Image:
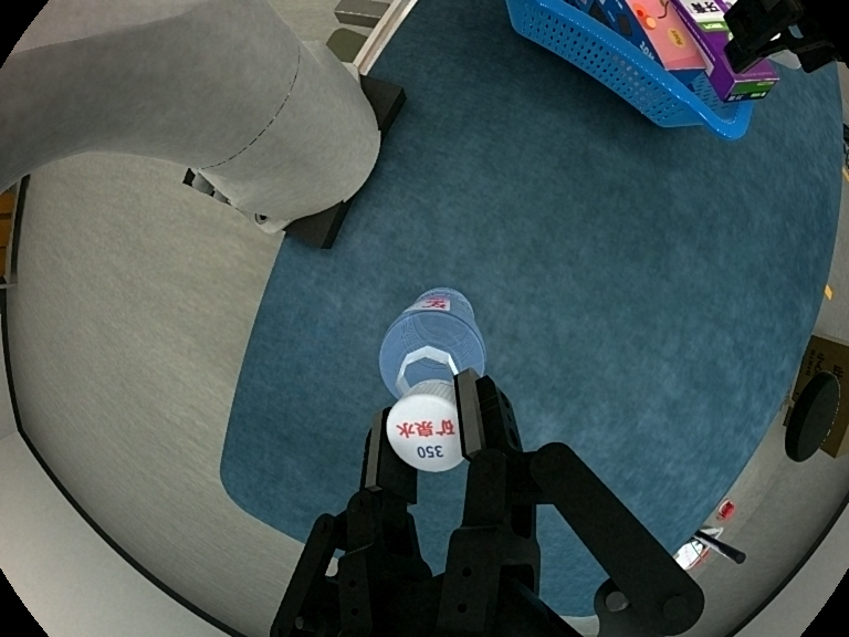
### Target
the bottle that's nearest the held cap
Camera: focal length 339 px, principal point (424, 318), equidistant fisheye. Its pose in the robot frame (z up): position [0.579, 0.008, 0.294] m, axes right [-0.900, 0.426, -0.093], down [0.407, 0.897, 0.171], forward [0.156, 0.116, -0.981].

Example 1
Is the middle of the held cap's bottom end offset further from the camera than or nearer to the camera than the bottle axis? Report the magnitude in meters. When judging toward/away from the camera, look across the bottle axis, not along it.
further, 0.008 m

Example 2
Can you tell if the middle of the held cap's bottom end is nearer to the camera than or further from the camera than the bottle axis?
further

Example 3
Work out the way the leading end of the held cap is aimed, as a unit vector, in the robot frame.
[-0.19, 0.11, -0.98]

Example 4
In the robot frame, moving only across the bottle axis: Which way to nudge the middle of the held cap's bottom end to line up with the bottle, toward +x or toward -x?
+x

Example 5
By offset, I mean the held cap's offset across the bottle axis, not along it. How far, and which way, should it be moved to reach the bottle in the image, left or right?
8 mm left

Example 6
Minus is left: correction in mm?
-8 mm

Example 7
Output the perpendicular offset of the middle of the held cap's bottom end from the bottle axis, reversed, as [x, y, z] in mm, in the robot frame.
[1.7, -11.1, 0.0]

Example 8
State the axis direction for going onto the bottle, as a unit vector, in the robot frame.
[0.00, 0.00, -1.00]

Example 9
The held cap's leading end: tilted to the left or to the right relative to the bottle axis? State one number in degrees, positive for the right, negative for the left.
+12.7

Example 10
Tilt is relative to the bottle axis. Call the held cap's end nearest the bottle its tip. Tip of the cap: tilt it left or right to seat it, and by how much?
Left by 12.7°
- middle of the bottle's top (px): (426, 383)
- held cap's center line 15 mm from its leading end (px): (427, 434)
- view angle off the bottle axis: 21.5°
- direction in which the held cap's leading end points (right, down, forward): [0.31, -0.15, 0.94]
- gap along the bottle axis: 0.014 m
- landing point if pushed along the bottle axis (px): (440, 403)
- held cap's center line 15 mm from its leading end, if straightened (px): (436, 435)
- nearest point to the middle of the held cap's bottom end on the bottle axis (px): (423, 395)
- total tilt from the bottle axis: 12.7°
